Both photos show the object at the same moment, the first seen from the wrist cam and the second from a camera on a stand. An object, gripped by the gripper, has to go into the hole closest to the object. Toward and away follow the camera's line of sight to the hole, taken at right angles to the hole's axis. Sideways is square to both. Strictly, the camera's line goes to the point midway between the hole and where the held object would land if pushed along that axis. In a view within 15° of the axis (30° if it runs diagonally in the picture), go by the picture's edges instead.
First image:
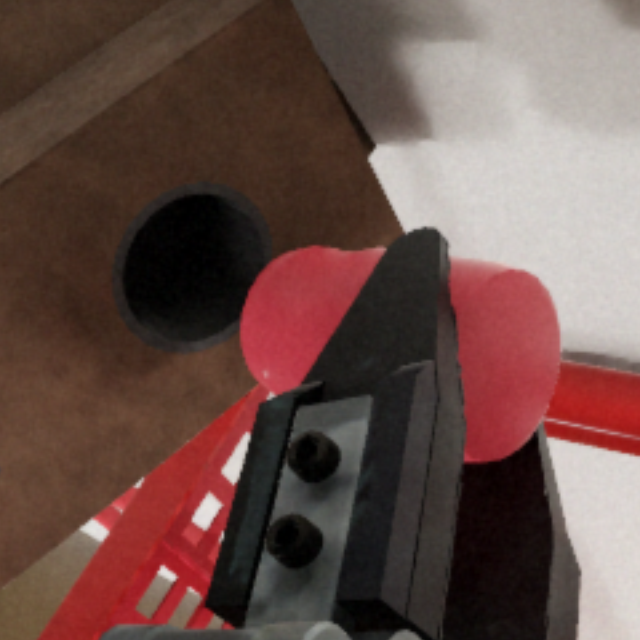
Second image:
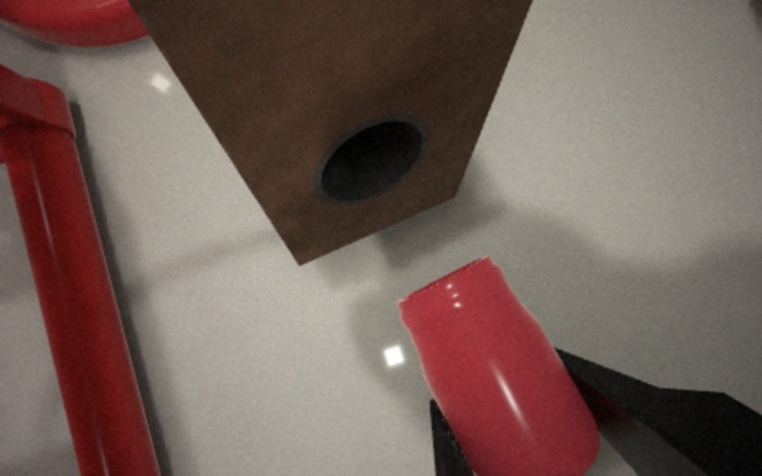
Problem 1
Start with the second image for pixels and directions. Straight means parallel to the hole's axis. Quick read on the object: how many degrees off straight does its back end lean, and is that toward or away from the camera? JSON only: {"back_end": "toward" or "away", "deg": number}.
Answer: {"back_end": "away", "deg": 13}

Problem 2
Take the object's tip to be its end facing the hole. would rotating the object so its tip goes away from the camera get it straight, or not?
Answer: yes

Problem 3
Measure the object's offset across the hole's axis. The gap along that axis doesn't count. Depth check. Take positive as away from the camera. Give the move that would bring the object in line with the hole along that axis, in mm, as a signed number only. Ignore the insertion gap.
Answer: -1.9

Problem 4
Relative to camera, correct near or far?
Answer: Near

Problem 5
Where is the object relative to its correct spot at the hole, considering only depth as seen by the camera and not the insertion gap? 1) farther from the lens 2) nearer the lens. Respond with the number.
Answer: 1
